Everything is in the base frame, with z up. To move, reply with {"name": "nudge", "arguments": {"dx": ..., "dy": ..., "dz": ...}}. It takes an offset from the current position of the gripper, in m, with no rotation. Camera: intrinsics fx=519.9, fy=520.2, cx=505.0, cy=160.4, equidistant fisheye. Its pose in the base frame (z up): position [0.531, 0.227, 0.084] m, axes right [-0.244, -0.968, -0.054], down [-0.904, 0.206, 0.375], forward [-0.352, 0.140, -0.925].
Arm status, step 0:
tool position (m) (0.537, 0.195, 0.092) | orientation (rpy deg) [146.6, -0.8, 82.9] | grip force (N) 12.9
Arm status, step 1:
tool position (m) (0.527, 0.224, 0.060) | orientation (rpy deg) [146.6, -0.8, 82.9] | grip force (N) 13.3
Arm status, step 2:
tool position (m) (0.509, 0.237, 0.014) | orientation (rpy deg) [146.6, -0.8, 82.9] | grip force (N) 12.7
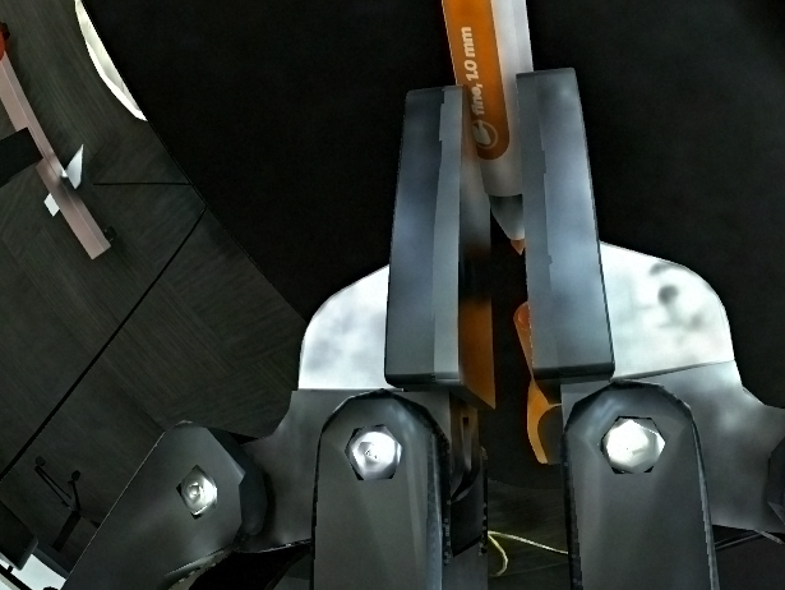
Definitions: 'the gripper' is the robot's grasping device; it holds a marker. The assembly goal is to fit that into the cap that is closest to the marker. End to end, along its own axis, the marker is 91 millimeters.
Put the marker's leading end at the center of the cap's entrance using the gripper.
{"name": "nudge", "arguments": {"dx": -0.016, "dy": 0.000, "dz": -0.004}}
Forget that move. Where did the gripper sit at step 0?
(0.537, 0.195, 0.092)
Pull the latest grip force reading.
12.7 N
